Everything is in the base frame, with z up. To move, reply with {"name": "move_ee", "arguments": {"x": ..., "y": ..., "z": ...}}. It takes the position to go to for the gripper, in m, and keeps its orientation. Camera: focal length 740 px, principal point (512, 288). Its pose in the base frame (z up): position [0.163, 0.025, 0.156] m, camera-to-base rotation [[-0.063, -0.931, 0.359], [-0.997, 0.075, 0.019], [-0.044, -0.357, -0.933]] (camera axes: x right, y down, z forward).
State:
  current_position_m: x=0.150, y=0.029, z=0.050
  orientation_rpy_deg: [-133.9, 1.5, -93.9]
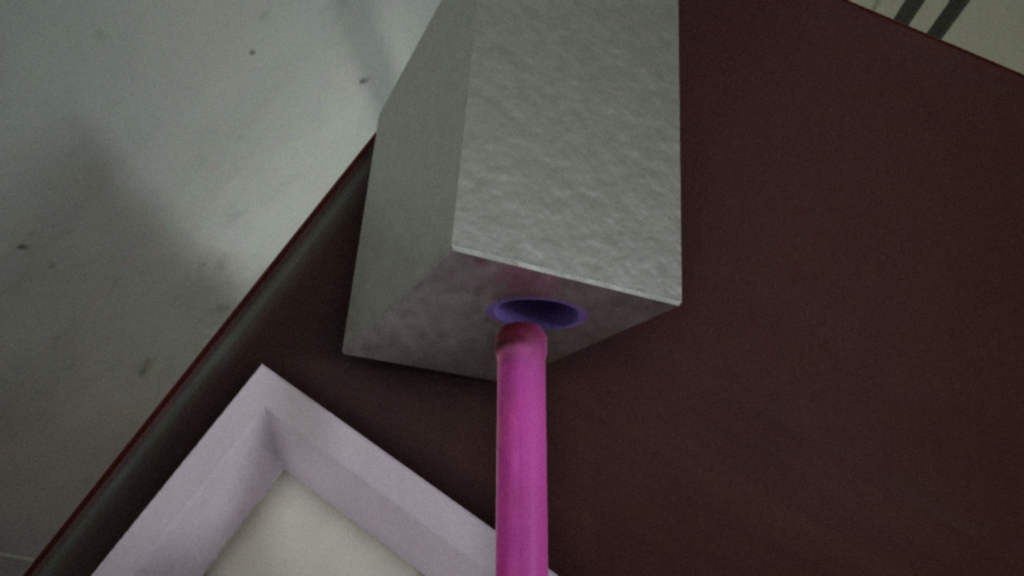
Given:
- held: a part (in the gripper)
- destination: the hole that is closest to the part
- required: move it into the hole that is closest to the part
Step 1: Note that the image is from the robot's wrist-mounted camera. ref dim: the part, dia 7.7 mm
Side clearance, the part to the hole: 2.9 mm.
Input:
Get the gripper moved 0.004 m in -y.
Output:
{"name": "move_ee", "arguments": {"x": 0.150, "y": 0.025, "z": 0.050}}
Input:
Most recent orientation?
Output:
[-133.9, 1.5, -93.9]
